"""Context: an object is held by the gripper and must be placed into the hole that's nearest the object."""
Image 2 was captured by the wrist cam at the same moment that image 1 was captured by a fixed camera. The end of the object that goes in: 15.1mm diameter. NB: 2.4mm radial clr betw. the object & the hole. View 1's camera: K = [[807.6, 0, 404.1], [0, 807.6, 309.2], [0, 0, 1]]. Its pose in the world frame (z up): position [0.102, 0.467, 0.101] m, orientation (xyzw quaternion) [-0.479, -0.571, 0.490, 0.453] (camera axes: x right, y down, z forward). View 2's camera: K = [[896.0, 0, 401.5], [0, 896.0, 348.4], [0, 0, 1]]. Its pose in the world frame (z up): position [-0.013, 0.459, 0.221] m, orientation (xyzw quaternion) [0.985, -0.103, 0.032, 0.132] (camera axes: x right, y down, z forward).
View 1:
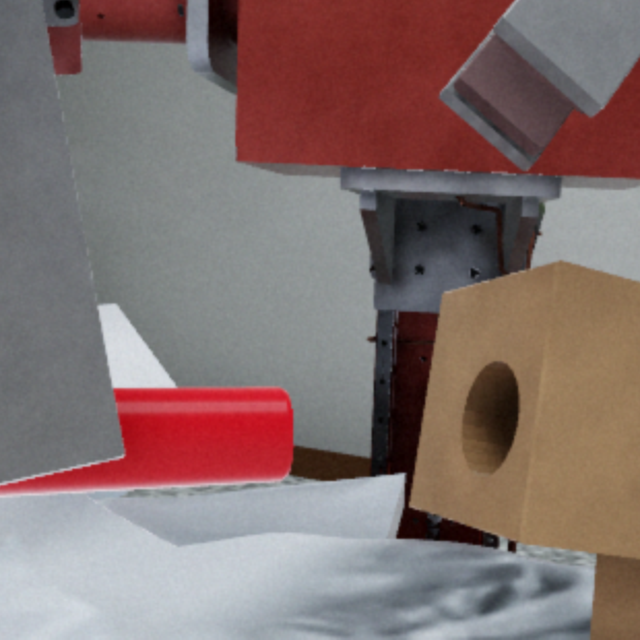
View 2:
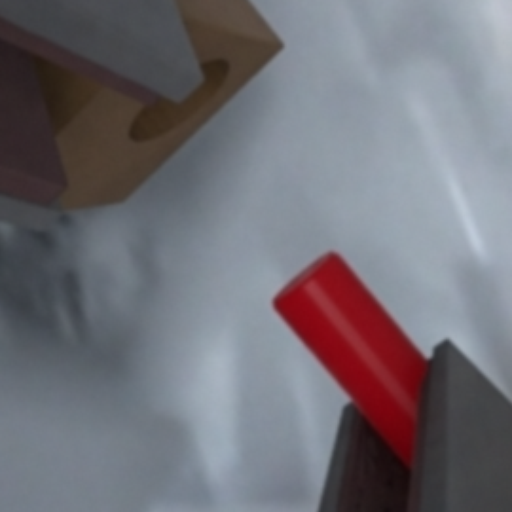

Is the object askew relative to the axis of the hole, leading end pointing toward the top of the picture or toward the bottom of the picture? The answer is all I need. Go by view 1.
Up

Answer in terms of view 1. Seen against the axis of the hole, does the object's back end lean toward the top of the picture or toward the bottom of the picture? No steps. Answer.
Down

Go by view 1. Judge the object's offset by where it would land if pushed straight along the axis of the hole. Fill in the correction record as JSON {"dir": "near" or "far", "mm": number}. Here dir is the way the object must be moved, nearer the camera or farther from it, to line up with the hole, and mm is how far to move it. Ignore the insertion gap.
{"dir": "near", "mm": 5.1}

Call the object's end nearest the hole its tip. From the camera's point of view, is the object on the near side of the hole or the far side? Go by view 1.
The far side.

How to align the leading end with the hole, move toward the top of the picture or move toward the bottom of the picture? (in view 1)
Up

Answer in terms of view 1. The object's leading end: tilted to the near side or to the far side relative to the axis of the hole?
Near side

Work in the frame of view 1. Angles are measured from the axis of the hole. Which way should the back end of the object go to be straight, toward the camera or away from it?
Toward the camera, by 2°.
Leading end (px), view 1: (284, 433)
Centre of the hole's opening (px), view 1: (488, 418)
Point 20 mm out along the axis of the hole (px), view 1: (380, 397)
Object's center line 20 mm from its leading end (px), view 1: (154, 437)
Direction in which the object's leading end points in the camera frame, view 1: [0.94, 0.02, 0.34]
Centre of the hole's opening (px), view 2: (180, 101)
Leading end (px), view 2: (302, 275)
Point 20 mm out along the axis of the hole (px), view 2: (258, 199)
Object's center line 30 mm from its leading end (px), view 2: (409, 402)
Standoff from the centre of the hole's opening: 33.2 mm
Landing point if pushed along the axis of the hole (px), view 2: (180, 123)
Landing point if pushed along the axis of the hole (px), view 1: (467, 463)

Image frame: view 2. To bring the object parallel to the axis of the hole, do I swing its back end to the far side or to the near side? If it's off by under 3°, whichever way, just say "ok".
Near side

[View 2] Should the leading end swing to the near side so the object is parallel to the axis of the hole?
No

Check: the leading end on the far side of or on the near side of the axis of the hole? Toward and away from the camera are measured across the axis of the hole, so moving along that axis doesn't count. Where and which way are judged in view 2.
Far side

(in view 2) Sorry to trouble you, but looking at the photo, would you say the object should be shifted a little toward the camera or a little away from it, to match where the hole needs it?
toward
